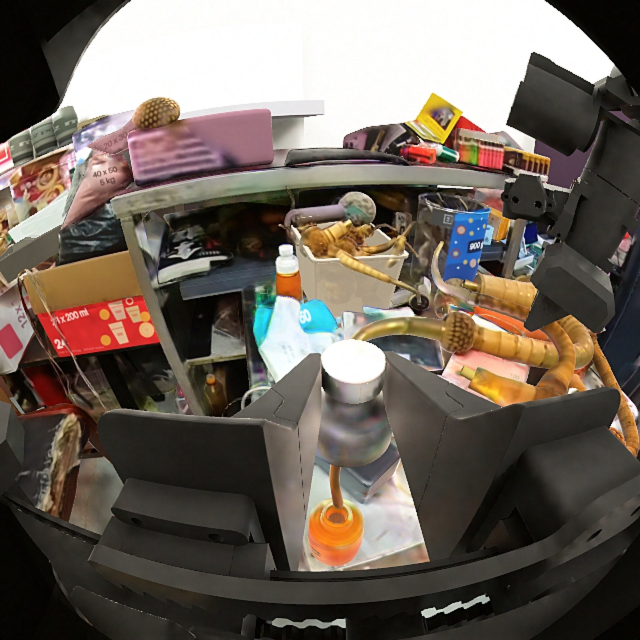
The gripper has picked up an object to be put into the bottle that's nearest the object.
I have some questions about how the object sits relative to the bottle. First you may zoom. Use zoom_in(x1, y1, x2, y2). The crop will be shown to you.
zoom_in(300, 450, 400, 550)
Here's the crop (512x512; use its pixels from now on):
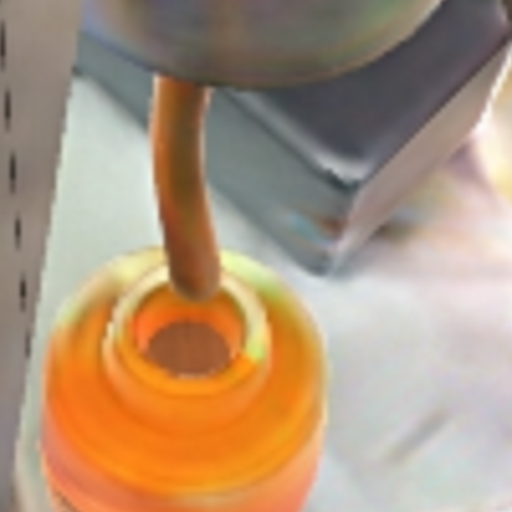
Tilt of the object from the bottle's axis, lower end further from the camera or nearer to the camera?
Nearer
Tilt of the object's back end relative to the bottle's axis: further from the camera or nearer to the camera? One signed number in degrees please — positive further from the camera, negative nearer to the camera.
1.6
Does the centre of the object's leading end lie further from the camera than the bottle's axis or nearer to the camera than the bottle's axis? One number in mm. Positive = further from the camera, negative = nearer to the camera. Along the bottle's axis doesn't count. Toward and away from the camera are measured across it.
2.2
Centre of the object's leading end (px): [195, 280]
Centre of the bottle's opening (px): [190, 326]
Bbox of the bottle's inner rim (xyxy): [135, 278, 245, 375]
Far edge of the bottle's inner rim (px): [194, 277]
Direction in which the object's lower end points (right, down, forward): [0.01, 0.83, 0.56]
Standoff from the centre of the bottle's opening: 12.6 mm
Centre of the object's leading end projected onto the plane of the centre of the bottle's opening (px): [192, 311]
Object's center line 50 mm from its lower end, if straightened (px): [208, 115]
